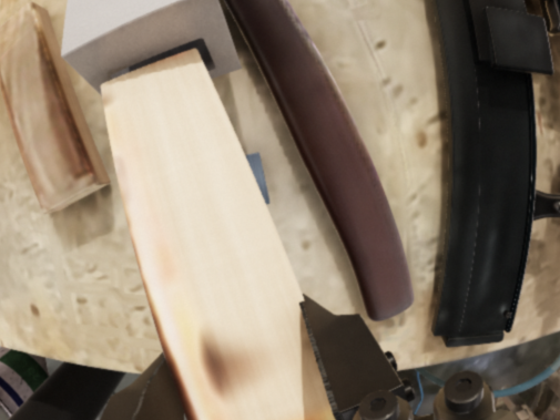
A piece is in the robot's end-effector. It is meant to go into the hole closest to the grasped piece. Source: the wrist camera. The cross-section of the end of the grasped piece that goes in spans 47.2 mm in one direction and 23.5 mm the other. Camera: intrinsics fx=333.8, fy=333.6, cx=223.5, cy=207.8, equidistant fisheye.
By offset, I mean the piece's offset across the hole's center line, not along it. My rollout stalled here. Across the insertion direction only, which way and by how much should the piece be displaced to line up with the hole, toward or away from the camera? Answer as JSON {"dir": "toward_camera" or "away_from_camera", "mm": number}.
{"dir": "away_from_camera", "mm": 1.6}
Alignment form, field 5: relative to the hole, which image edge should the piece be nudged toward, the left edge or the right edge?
Right edge
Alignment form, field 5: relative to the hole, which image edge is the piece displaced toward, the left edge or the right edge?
Left edge
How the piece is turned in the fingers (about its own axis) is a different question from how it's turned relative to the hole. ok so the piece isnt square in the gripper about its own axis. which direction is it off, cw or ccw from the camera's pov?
cw
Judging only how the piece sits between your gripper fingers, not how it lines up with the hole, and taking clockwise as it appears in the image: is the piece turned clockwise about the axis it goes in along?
Yes
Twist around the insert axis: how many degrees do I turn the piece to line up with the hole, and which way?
8°, counterclockwise
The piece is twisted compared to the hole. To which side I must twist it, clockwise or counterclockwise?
Counterclockwise
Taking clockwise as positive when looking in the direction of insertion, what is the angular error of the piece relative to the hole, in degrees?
8°
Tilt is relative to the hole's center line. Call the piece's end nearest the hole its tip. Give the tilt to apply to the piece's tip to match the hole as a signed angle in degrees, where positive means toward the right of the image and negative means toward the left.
+5°
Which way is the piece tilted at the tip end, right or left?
Left
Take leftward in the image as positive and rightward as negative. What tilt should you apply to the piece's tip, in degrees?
-5°
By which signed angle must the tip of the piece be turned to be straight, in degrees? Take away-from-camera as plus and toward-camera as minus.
-4°
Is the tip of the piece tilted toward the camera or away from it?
away
